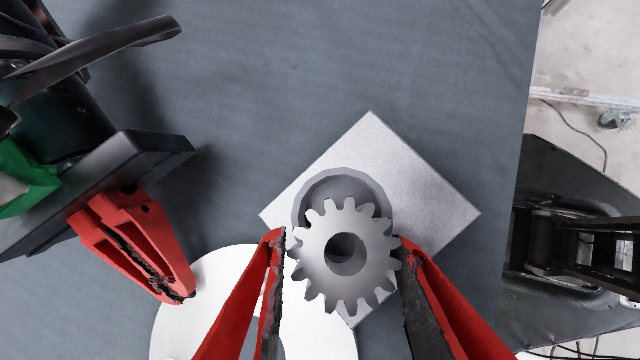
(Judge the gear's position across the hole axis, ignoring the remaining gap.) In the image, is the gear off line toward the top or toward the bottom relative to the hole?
Toward the bottom

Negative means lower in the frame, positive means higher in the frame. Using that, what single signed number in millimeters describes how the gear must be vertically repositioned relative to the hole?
+13.4 mm

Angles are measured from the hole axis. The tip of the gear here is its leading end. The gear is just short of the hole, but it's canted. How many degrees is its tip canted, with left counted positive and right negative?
+10°

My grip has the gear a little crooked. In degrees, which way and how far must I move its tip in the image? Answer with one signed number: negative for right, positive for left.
-10°

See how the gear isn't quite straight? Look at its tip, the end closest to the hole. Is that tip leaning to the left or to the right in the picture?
Left

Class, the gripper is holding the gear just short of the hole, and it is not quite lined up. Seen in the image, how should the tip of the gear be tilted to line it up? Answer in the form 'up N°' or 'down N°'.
up 3°
